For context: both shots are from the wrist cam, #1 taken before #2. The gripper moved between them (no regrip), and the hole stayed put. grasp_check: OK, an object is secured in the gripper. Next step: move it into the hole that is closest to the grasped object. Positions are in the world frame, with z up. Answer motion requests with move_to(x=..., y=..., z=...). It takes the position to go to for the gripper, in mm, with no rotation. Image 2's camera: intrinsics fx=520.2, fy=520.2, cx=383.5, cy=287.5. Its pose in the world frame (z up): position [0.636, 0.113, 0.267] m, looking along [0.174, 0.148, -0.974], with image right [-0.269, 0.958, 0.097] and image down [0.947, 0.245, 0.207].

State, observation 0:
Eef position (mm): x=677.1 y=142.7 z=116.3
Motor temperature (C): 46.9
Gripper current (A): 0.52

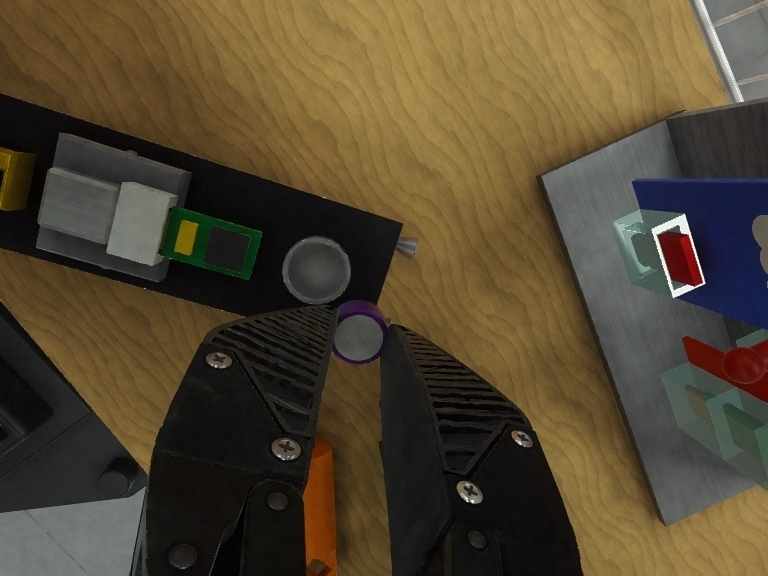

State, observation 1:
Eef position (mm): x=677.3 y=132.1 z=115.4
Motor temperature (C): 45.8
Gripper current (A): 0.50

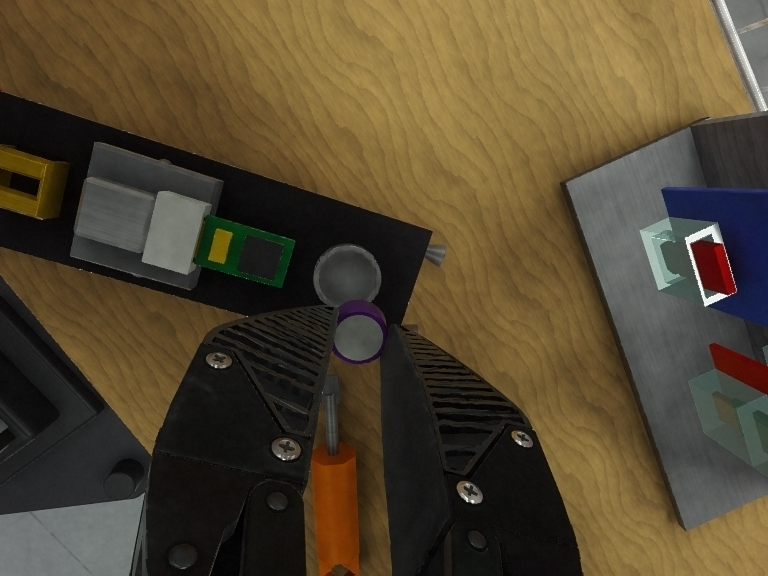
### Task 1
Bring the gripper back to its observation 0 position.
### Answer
move_to(x=677.1, y=142.7, z=116.3)
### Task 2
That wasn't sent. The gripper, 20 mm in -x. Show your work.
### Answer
Now at x=677.3 y=132.1 z=115.4
Move by x=-20.0 y=0.0 z=0.0
x: 677.3 - 20.0 = 657.3
y: 132.1 + 0.0 = 132.1
z: 115.4 + 0.0 = 115.4
Answer: move_to(x=657.3, y=132.1, z=115.4)
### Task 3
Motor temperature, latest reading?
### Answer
45.8 C
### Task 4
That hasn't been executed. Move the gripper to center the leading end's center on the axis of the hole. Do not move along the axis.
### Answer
move_to(x=666.2, y=126.2, z=115.4)
